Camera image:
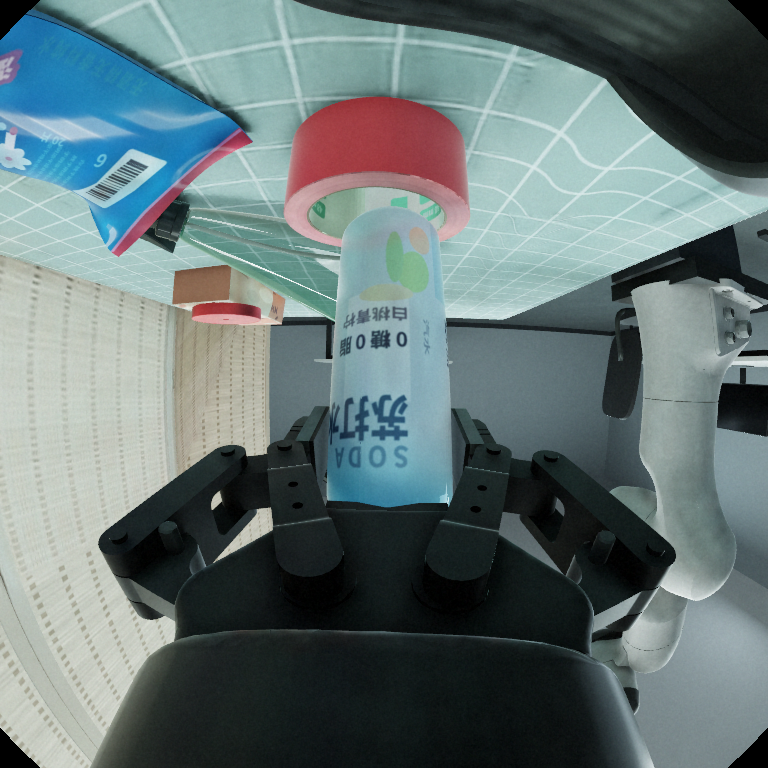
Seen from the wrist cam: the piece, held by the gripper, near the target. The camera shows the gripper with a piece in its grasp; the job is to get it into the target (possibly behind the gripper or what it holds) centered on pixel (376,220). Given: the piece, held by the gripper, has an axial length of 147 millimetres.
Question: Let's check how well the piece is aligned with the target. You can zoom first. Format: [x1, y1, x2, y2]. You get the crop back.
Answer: [210, 150, 640, 580]
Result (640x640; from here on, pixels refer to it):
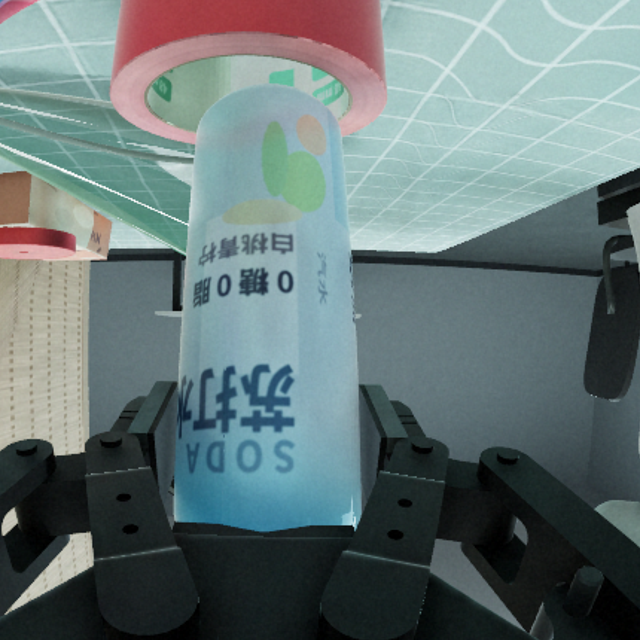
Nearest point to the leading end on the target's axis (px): (247, 122)
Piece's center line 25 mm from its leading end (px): (268, 177)

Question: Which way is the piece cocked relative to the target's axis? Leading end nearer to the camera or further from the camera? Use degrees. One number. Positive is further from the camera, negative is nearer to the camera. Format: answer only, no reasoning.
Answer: 19.0

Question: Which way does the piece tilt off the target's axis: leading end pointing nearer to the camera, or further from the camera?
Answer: Further
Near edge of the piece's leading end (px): (270, 80)
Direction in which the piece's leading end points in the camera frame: [0.01, -0.96, 0.29]
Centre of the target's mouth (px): (248, 104)

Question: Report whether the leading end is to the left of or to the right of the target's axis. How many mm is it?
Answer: 7.7 mm right

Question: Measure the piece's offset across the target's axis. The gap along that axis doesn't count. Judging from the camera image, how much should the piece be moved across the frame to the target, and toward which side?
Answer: 7.7 mm toward the left
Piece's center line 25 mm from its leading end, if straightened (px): (268, 187)
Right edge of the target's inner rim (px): (348, 108)
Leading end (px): (269, 123)
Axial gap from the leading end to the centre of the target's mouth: 7.7 mm
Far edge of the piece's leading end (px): (267, 159)
